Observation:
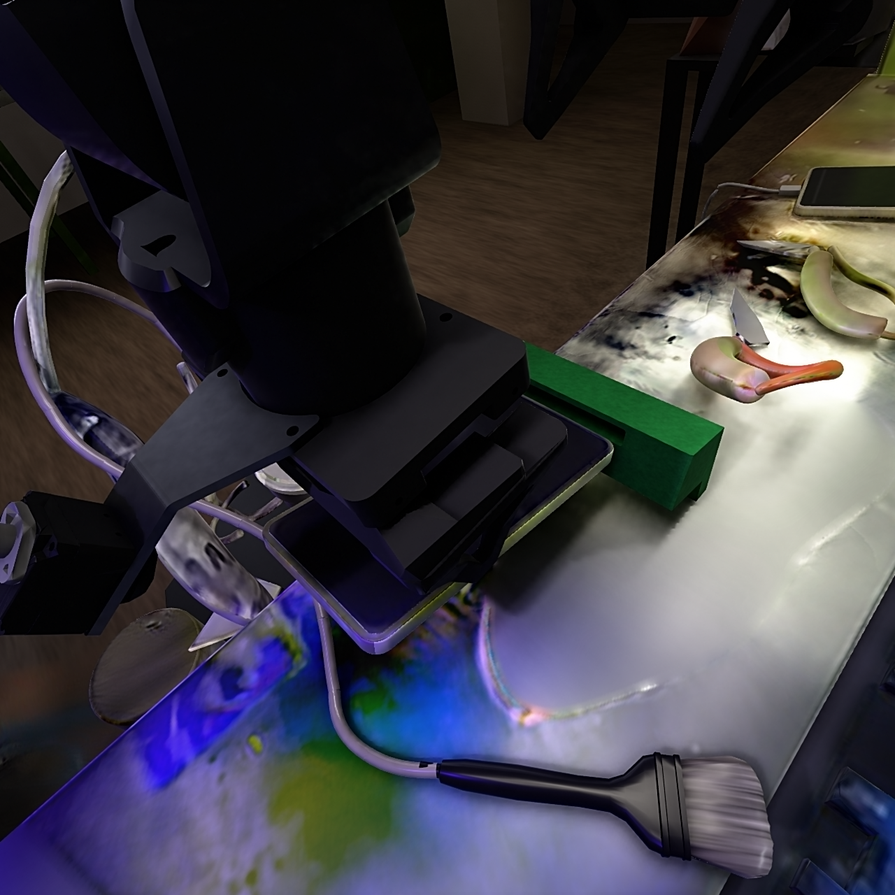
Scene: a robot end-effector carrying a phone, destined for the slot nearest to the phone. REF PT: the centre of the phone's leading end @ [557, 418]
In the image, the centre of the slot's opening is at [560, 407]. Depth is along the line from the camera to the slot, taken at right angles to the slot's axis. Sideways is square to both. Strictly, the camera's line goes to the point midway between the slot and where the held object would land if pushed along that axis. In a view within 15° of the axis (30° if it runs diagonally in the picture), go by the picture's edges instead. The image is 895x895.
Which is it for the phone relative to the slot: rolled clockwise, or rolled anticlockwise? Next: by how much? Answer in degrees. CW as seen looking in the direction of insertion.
1° clockwise
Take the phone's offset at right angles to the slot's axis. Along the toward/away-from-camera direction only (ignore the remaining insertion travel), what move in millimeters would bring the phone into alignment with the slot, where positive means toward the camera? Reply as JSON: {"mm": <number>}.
{"mm": 4.6}
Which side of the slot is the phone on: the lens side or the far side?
the far side
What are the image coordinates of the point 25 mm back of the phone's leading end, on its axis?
[528, 437]
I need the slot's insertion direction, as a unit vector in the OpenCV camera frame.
[0.72, -0.40, 0.57]
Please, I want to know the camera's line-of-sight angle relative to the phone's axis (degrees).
46
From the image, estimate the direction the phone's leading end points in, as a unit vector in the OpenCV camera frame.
[0.71, -0.44, 0.54]
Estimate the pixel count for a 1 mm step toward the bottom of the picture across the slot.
1.8
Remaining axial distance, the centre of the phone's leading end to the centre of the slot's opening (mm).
1.9 mm
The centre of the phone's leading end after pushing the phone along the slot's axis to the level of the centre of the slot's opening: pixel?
[559, 417]
